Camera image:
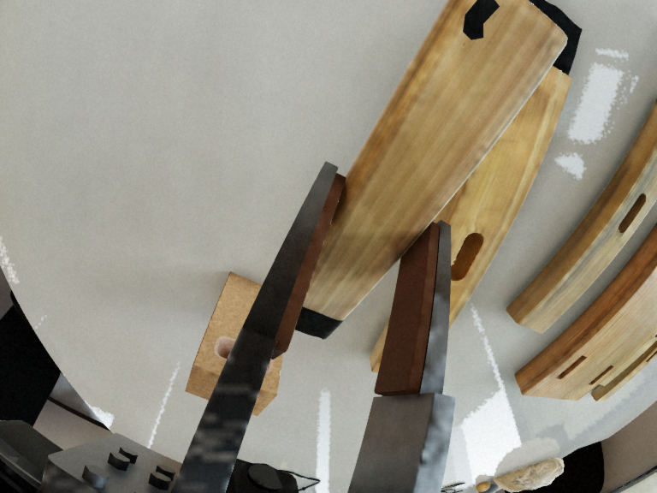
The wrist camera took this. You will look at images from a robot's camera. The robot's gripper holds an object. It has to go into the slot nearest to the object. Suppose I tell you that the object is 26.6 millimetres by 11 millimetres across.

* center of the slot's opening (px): (244, 354)
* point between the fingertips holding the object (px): (378, 212)
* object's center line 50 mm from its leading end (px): (353, 249)
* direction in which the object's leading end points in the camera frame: [-0.39, 0.63, 0.67]
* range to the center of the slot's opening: 15.7 cm
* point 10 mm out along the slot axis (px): (250, 344)
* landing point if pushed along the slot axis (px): (272, 360)
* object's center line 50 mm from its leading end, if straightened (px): (362, 235)
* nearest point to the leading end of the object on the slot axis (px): (268, 313)
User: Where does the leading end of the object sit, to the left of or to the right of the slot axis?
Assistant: right
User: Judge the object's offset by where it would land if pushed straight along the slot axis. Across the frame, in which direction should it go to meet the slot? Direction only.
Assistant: left
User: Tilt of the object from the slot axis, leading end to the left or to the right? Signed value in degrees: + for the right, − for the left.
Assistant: 1
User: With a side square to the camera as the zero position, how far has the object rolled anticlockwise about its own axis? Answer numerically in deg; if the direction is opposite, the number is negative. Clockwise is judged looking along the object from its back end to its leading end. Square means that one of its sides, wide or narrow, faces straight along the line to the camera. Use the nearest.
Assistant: 18
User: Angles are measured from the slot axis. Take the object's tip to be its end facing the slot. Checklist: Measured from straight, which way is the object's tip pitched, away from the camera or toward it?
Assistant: The tip is pitched 12° away from the camera.
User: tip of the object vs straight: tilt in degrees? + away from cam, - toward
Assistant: +12°
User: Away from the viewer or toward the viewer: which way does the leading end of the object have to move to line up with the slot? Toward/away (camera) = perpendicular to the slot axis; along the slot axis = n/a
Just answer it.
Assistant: toward
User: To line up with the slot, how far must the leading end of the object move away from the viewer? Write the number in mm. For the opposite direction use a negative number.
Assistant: -6.5
